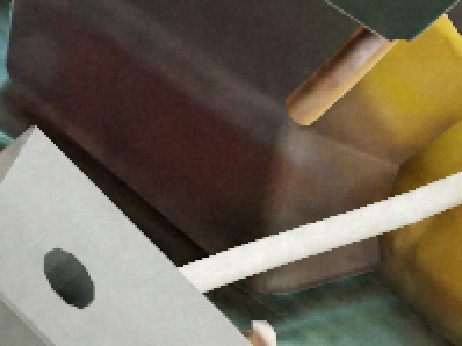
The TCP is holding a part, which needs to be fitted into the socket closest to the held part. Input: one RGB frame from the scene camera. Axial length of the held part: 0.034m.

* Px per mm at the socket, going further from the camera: 5.1
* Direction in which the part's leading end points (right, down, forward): [-0.56, 0.56, 0.62]
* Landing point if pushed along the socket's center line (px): x=104, y=264
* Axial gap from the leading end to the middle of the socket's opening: 28 mm
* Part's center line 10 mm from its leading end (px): x=356, y=55
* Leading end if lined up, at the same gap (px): x=267, y=121
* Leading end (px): x=299, y=111
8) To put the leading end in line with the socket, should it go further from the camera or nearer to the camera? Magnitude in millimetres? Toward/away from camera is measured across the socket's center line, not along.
7 mm nearer
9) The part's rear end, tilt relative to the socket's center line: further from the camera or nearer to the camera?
Nearer
